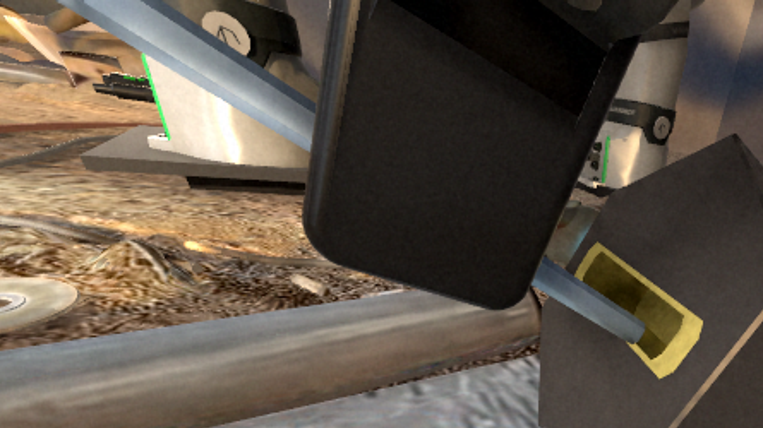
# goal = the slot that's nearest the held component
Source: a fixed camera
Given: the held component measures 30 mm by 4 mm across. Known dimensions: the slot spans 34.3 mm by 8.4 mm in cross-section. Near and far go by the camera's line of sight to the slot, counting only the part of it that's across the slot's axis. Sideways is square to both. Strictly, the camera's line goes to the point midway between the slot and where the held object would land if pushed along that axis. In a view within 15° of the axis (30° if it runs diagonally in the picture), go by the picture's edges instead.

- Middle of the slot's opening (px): (622, 297)
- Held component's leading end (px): (596, 311)
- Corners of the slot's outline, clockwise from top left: (599, 249), (688, 318), (654, 363), (579, 282)
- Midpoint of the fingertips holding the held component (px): (420, 226)
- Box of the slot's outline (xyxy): [579, 249, 688, 363]
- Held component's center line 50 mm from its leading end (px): (276, 111)
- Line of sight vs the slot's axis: 56°
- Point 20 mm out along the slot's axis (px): (529, 242)
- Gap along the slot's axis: 1.6 mm
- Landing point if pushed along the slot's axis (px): (602, 314)
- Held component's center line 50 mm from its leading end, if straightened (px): (267, 138)
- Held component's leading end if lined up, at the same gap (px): (616, 293)
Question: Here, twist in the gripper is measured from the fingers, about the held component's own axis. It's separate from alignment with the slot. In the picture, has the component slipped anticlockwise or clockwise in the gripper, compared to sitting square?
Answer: anticlockwise
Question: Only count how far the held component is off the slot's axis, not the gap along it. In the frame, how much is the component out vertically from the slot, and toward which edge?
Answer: 4.6 mm, toward the bottom edge
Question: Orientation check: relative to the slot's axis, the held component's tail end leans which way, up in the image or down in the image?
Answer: Up
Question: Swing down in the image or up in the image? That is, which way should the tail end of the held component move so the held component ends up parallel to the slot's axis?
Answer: Down
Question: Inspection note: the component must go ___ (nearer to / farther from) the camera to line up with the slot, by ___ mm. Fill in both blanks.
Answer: Nearer to, 3.1 mm
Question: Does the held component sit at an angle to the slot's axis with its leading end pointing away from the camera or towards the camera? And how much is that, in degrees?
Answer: Away, 1°
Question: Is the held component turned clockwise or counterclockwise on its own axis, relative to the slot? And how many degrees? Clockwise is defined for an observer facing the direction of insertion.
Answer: Counterclockwise, 11°
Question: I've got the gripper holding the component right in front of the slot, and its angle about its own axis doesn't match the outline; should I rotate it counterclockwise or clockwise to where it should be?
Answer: Rotate it 11° clockwise.
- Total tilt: 4°
